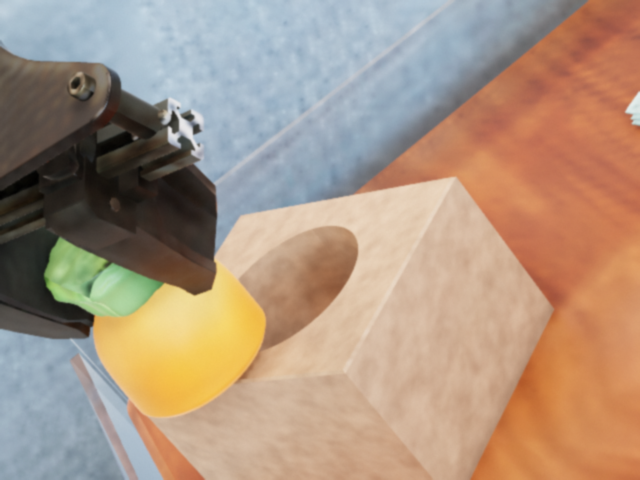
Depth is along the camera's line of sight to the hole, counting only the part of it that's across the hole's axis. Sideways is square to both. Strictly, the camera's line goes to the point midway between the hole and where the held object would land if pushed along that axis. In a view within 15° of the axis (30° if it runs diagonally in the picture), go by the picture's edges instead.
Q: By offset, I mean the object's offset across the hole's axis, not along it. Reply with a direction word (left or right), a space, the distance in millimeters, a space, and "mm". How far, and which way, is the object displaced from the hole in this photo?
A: left 25.6 mm
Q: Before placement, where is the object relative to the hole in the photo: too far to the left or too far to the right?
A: It's too far to the left.
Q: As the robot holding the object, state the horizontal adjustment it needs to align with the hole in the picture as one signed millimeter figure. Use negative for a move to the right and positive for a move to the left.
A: -25.6 mm
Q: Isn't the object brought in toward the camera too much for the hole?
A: Yes
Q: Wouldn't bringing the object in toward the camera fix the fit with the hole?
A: No
